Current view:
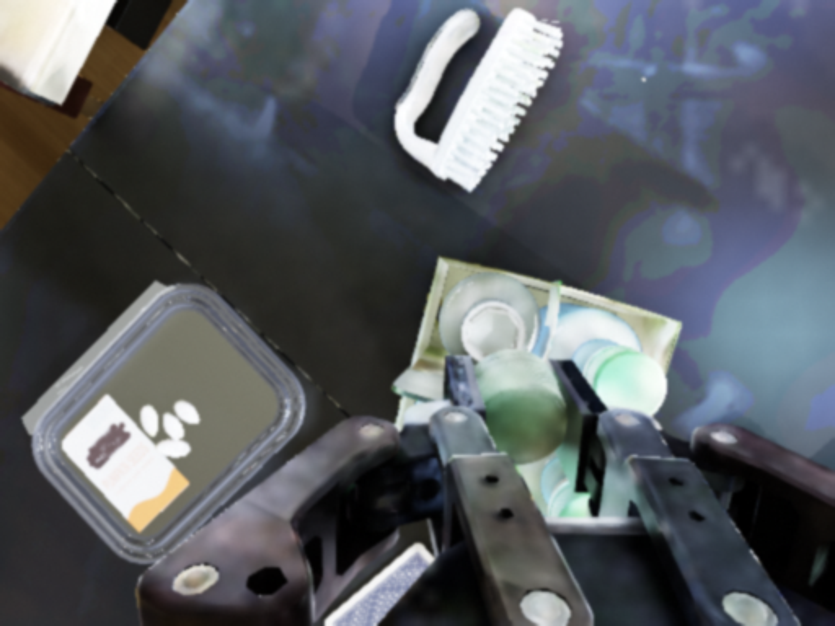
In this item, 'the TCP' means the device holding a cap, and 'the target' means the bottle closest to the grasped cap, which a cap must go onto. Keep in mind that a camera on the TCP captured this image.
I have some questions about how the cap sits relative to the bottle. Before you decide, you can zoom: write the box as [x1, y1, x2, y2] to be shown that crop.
[410, 280, 640, 510]
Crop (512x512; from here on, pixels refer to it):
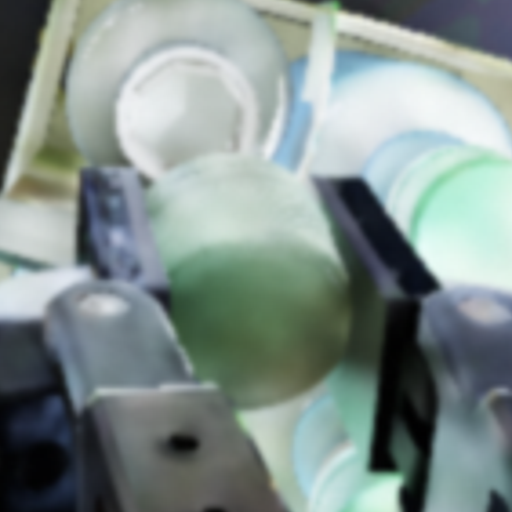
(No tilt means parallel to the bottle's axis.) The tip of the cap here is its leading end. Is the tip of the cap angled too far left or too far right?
Too far left
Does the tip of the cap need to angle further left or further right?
Further right
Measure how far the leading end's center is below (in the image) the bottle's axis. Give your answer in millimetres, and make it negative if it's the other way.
10.8
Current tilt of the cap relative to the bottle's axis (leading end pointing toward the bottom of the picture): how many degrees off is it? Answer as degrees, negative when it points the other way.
-22
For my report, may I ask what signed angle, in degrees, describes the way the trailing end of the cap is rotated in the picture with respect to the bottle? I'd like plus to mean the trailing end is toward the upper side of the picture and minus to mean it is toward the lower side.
-22°
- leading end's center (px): [222, 237]
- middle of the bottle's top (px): [190, 124]
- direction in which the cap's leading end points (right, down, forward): [-0.01, -0.42, 0.91]
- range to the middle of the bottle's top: 20.9 cm
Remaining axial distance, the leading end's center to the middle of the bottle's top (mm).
Unclear when looking along the axis: about 35 to 57 mm. A look from the side would help.
